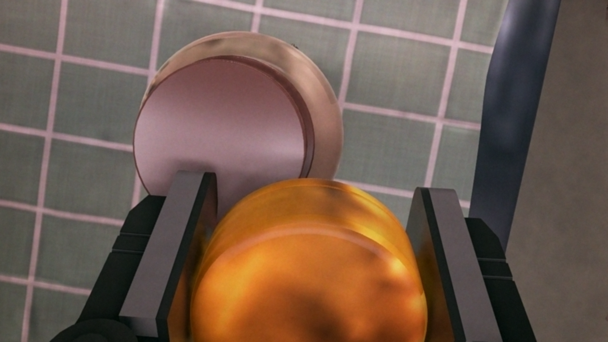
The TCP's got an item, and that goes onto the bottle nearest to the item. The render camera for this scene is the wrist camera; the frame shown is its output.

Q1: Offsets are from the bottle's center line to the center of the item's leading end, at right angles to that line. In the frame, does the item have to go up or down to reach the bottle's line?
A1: It has to go up in the frame.

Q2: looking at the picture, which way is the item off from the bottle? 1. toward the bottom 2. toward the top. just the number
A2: 1

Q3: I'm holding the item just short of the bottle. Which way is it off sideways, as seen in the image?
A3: Right.

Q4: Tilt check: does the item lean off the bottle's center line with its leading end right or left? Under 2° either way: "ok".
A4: ok

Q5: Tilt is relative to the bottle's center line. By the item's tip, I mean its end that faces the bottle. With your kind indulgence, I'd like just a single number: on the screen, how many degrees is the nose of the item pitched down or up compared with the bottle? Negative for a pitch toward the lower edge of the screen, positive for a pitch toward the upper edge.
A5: +14°

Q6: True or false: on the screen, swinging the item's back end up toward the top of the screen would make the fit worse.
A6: False

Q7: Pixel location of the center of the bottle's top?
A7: (218, 147)

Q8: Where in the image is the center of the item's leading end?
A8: (309, 275)

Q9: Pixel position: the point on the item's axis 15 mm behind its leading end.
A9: (308, 323)

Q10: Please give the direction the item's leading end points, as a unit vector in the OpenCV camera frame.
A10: [0.02, -0.36, 0.93]

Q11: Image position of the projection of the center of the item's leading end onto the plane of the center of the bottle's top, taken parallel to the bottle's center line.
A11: (309, 263)

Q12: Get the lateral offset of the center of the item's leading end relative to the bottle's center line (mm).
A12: 29.5 mm
